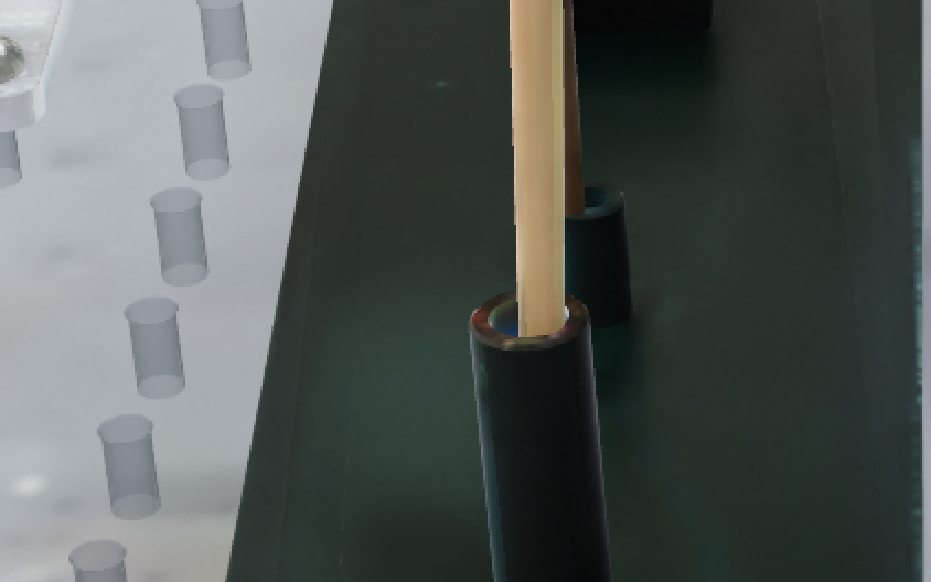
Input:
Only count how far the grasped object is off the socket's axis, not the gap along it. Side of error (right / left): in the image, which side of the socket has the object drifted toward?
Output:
Left
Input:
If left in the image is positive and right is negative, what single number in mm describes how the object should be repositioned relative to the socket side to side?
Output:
-1.5 mm
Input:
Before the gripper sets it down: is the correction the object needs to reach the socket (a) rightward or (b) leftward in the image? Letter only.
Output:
a
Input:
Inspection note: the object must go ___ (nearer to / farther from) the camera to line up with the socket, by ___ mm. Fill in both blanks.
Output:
Farther from, 8.0 mm
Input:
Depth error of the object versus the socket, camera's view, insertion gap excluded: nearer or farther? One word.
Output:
nearer
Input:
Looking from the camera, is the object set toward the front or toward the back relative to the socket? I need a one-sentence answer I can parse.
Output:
It is set toward the front.
